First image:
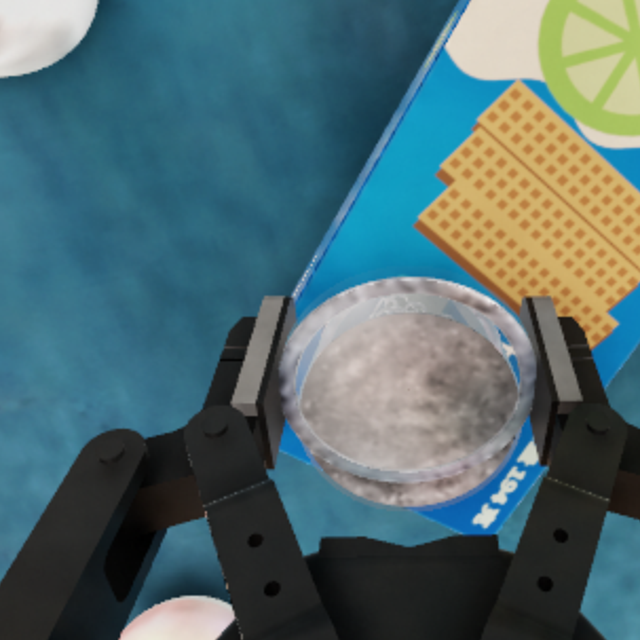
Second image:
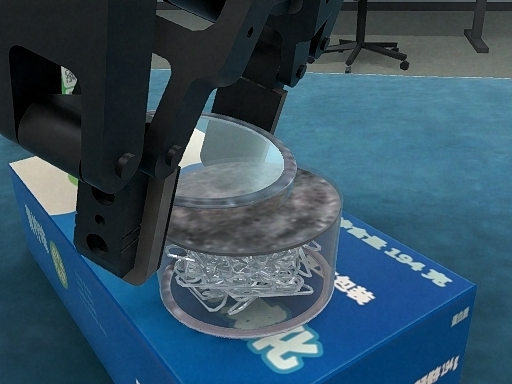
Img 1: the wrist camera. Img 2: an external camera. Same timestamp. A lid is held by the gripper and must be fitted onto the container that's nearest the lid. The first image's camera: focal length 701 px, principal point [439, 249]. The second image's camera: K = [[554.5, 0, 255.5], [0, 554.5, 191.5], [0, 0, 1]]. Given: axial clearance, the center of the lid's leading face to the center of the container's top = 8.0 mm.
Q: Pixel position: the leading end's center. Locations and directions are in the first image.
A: [408, 373]
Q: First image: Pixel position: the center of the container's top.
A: [410, 414]
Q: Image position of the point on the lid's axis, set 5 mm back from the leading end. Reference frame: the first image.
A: [409, 387]
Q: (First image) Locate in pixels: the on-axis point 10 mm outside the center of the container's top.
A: [410, 436]
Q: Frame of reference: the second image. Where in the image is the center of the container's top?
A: [244, 200]
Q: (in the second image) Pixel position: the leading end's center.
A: [194, 168]
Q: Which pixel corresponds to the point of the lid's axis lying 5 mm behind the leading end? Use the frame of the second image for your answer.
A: [195, 153]
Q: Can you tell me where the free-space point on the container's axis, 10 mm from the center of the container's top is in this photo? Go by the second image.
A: [242, 169]
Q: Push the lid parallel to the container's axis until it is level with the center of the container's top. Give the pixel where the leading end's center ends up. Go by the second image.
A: [195, 191]
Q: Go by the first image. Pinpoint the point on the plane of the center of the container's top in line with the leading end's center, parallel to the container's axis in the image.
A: [408, 358]
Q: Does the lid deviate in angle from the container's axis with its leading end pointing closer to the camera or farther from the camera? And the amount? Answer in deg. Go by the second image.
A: 4.3° farther
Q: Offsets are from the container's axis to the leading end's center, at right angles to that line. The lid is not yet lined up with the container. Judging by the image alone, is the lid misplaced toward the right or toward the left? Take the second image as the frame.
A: Toward the left
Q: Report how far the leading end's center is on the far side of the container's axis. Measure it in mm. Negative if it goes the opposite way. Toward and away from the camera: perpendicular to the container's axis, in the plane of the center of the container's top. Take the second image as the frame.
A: +8
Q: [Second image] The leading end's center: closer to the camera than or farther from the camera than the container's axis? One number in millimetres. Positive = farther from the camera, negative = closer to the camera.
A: +8
